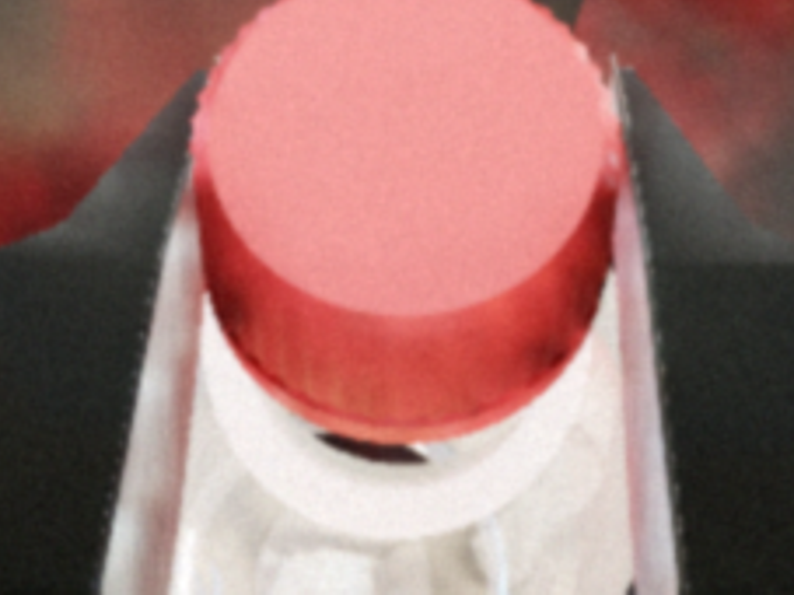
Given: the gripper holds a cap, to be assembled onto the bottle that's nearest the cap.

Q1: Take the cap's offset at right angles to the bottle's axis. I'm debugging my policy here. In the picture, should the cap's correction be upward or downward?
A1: Downward
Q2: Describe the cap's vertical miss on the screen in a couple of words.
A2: Too far up
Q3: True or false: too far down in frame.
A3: False
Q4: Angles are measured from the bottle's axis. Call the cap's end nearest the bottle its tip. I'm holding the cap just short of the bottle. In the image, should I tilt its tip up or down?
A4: Up
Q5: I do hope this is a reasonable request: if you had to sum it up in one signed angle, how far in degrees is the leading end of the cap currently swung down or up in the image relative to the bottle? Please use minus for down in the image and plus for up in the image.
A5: -12°
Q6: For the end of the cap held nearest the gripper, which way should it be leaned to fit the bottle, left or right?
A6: right
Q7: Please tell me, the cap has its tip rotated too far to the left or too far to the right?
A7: Too far to the right.
